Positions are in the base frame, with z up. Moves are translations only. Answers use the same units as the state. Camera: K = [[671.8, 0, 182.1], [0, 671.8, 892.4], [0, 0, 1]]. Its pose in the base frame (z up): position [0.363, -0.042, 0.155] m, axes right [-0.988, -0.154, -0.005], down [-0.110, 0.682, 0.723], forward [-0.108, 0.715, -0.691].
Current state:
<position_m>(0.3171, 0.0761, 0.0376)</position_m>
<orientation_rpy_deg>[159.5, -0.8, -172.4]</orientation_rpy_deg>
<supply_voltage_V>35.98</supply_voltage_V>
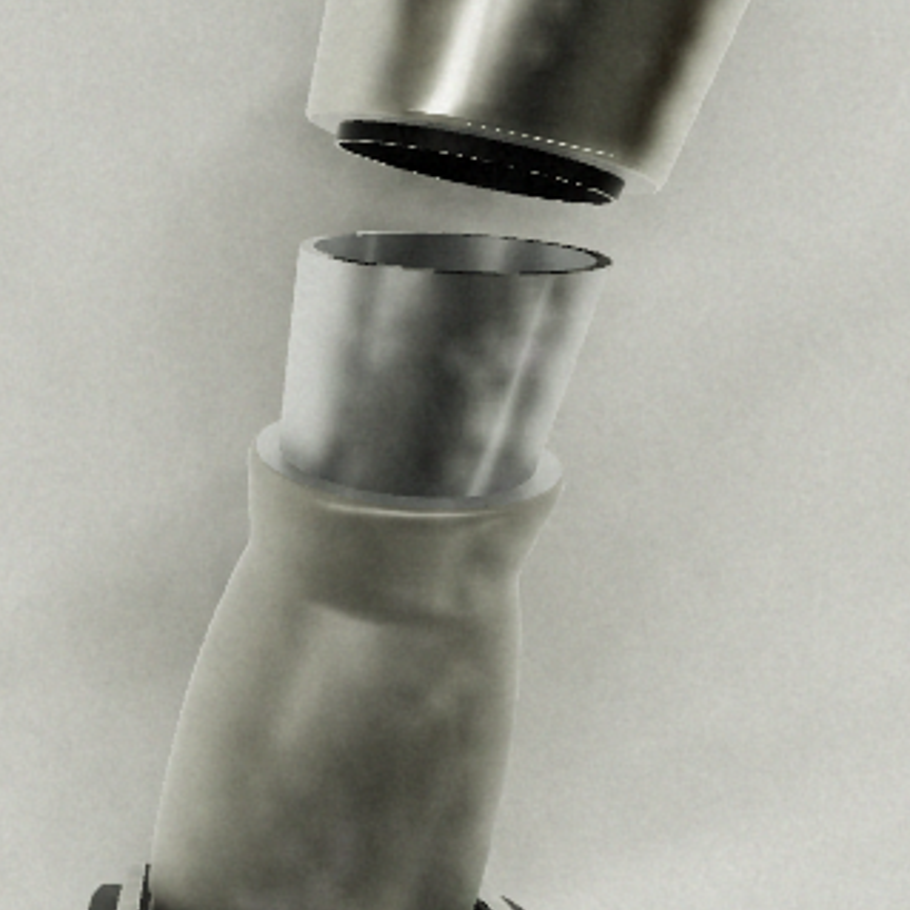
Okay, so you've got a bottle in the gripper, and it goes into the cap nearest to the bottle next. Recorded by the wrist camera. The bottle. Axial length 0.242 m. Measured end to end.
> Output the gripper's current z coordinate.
0.0376 m

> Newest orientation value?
[159.5, -0.8, -172.4]

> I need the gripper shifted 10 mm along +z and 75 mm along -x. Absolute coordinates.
(0.2421, 0.0761, 0.0476)
